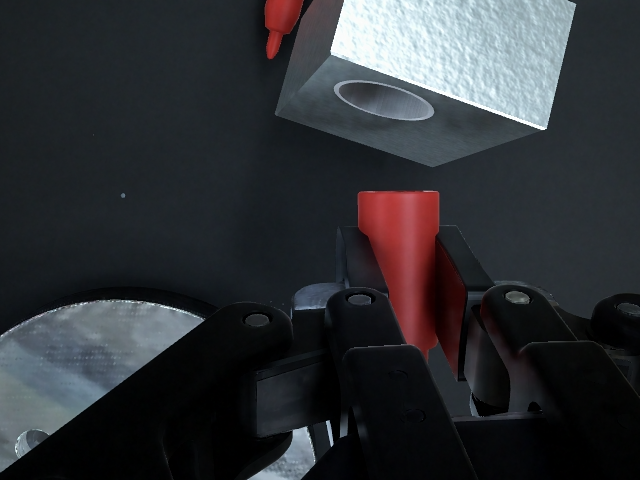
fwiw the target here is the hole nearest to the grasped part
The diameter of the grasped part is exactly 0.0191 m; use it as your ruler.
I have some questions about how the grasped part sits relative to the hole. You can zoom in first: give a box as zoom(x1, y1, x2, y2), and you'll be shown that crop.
zoom(240, 0, 570, 330)
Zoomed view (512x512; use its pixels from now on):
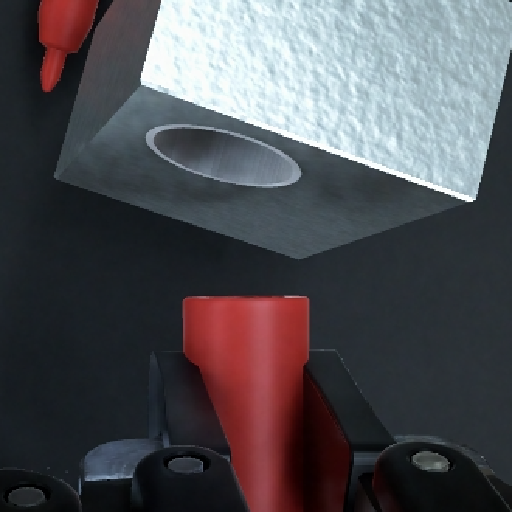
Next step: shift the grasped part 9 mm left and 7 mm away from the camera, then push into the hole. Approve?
No. Tilt the grasped part's rear end 15 degrees left and 12 degrees towards the camera, pivoting on its leading end. Then make that move, and guide it straight in.
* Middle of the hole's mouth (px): (222, 157)
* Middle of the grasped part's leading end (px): (245, 297)
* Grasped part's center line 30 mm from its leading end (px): (246, 491)
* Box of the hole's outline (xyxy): [153, 127, 293, 183]
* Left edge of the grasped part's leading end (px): (182, 297)
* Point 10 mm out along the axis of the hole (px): (207, 216)
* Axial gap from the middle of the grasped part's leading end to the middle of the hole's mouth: 22 mm
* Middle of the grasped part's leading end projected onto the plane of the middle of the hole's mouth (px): (281, 158)
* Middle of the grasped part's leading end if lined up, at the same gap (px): (187, 290)
